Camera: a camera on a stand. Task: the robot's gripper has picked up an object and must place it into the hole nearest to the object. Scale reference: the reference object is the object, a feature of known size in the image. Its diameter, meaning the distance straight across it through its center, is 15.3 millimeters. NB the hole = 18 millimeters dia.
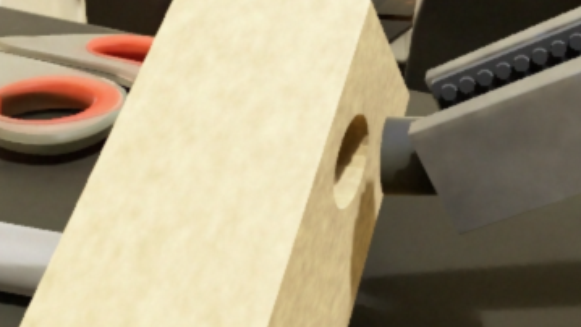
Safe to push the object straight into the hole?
Not yet. Tilt the object's tail end 8.7° toward the bottom of the picture and 5.2° nearer to the camera, pivoting on its leading end. Shift the object 2.0 mm toward the bottom of the picture and 2.4 mm nearer to the camera. Then guide it straight in.
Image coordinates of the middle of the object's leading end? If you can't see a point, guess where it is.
(386, 155)
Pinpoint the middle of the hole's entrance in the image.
(352, 160)
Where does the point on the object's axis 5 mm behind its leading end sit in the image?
(412, 156)
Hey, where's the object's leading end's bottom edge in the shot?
(384, 196)
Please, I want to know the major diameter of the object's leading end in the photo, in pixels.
80 px
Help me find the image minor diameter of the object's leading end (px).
13 px
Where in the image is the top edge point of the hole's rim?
(362, 113)
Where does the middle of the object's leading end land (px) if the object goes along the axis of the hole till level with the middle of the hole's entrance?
(358, 151)
